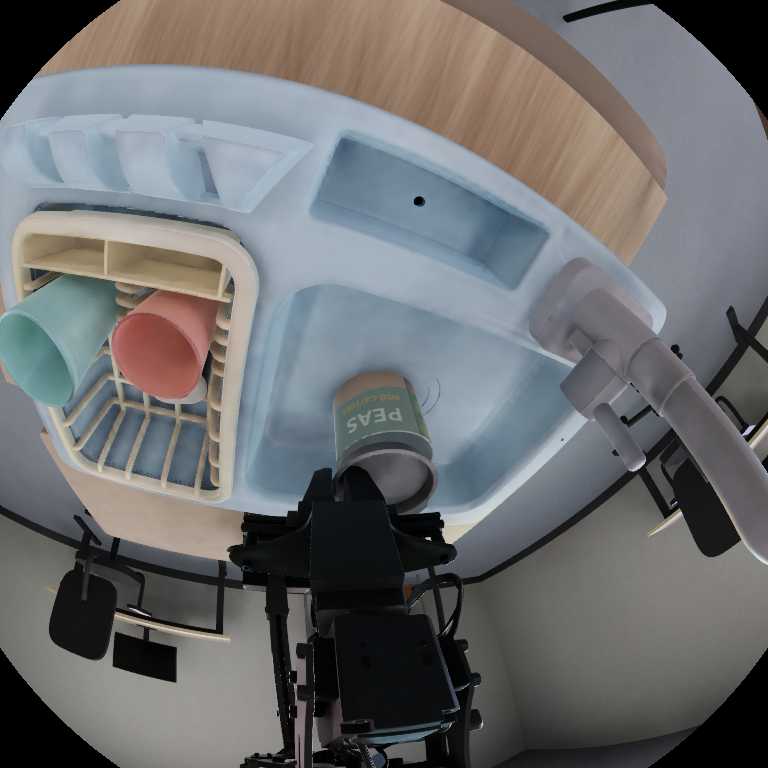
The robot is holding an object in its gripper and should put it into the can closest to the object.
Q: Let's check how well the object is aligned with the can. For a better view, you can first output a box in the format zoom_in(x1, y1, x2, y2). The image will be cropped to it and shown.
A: zoom_in(260, 370, 450, 560)
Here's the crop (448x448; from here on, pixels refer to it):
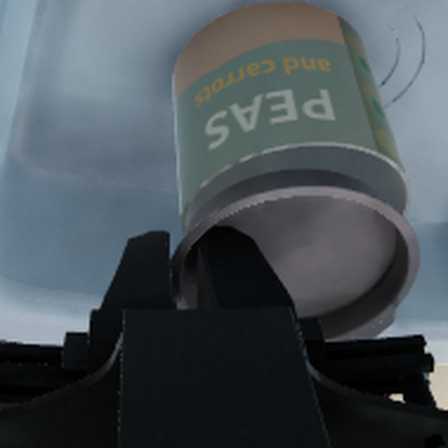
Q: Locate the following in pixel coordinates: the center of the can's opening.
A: (297, 218)
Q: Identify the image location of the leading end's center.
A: (291, 251)
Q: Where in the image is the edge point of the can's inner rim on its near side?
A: (285, 147)
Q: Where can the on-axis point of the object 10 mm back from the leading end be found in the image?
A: (295, 278)
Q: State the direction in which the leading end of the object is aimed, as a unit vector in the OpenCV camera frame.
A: [-0.13, -0.51, 0.85]
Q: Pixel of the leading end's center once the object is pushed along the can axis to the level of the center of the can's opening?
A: (287, 230)
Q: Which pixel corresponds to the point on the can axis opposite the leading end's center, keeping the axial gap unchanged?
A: (301, 238)
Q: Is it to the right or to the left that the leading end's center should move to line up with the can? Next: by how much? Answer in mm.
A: right, 3.4 mm
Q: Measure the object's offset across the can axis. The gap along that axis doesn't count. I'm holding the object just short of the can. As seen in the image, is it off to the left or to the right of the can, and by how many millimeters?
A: To the left, 3.4 mm
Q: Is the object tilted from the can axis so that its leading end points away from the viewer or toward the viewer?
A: away
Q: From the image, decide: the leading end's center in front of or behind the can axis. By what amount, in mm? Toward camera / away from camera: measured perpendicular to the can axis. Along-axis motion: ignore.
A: behind, 5.4 mm
